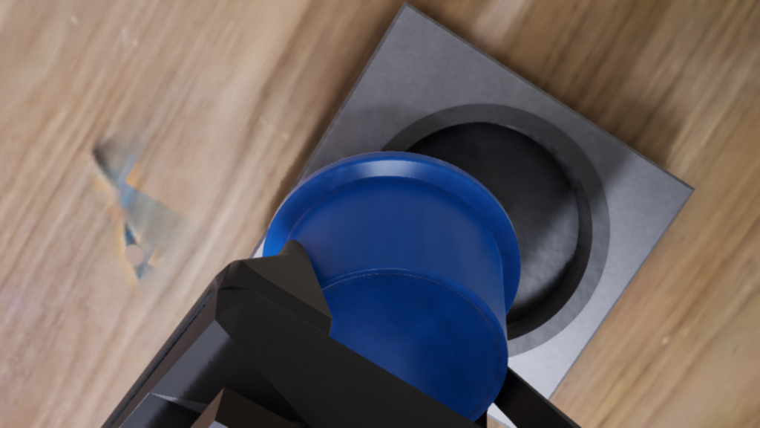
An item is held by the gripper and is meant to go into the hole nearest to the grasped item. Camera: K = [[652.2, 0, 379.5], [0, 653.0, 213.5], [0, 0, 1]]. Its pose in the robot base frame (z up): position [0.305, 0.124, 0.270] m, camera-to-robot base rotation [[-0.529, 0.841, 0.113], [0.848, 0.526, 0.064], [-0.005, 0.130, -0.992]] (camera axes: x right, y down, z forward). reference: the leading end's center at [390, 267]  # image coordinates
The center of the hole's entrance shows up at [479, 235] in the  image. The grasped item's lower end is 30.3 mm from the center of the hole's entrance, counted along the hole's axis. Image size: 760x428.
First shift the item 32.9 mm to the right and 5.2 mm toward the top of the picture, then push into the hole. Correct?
Not yet. Tilt the item's tail end 22° toward the top of the picture, pivoting on its leading end. Then make that move, and slide it straight in.

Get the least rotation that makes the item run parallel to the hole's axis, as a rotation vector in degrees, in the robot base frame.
[10, -19, 0]

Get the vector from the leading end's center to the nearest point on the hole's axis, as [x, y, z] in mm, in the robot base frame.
[-21.8, 25.1, 0.0]

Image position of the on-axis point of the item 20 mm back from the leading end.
[389, 304]

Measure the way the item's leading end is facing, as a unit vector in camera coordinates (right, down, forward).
[0.03, -0.49, 0.87]

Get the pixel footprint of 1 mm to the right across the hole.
2.7

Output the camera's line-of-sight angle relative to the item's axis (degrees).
34

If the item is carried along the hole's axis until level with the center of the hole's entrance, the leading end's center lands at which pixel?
[389, 249]
